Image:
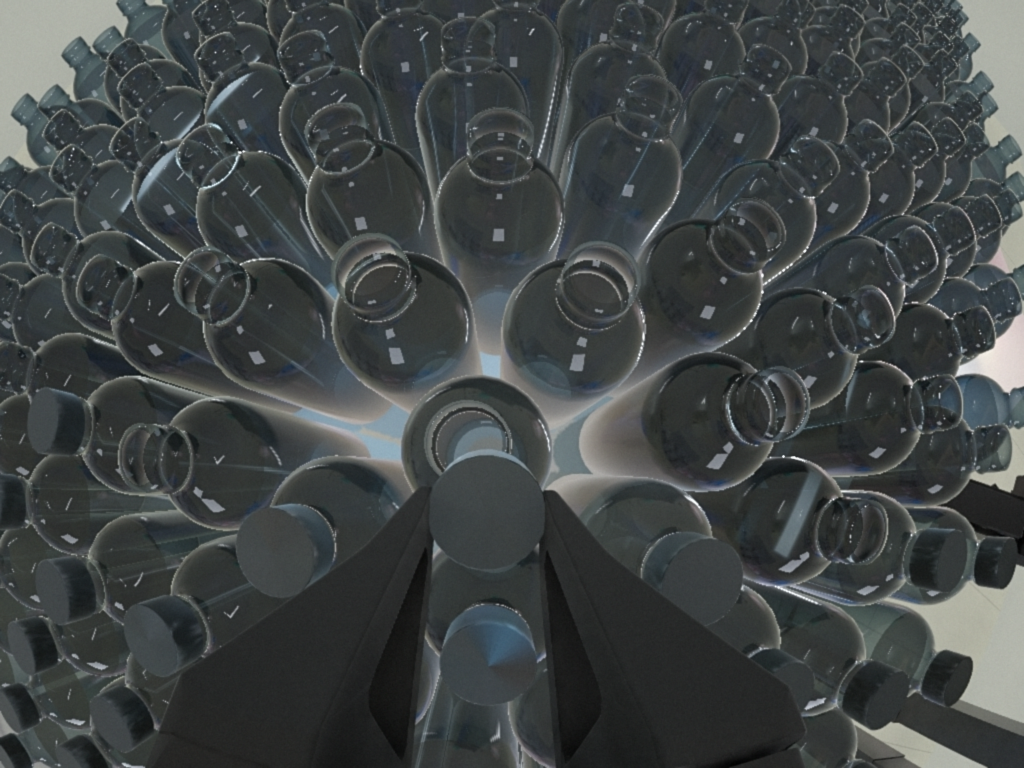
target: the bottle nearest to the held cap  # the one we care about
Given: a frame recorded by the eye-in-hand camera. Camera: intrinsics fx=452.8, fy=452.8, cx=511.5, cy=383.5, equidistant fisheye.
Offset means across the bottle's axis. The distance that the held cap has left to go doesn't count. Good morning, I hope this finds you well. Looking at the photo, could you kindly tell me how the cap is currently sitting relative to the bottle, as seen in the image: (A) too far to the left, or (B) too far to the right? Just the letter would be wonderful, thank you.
B
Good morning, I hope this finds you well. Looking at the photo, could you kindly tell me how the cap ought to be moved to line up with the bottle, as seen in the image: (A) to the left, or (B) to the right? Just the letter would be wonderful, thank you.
A
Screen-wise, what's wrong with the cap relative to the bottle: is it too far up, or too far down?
It's too far down on the screen.
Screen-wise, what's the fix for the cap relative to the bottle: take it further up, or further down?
Take it further up on the screen.
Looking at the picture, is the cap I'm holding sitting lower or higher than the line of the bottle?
lower
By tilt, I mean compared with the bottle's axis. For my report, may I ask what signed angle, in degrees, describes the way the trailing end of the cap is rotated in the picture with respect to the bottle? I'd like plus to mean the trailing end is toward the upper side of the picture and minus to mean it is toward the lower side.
-7°
